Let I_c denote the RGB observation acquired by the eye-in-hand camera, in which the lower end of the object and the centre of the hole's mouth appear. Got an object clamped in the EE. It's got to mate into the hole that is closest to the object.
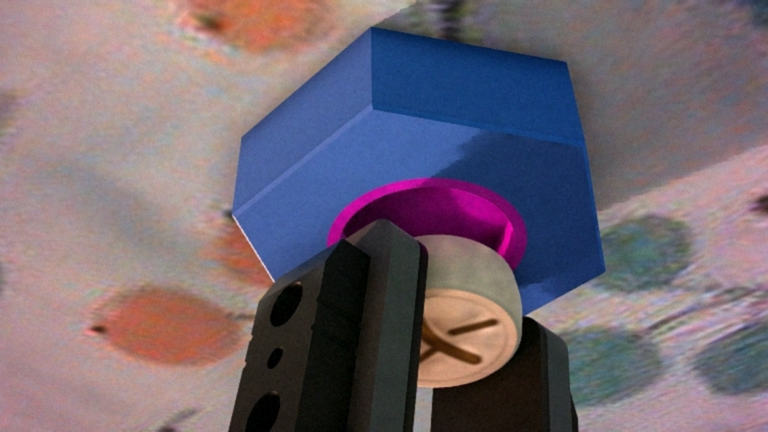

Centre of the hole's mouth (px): (426, 247)
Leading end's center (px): (435, 288)
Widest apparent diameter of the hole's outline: 175 px
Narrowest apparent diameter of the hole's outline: 111 px
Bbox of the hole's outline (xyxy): [339, 187, 514, 298]
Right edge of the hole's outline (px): (514, 241)
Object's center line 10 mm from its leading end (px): (437, 340)
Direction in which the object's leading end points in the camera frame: [0.00, -0.70, 0.71]
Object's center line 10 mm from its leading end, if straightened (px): (438, 343)
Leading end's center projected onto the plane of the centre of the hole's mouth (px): (433, 271)
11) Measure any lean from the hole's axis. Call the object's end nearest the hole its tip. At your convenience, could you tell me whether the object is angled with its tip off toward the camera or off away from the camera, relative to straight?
Away
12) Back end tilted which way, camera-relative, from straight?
Toward the camera.
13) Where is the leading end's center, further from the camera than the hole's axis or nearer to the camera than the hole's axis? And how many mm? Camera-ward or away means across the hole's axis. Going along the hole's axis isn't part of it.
Further, 6.2 mm
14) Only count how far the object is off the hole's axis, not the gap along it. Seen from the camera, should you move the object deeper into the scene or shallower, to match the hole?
Shallower
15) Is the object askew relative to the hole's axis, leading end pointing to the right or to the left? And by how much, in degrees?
Right, 0.8°
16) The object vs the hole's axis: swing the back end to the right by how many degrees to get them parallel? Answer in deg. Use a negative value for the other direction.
0.8
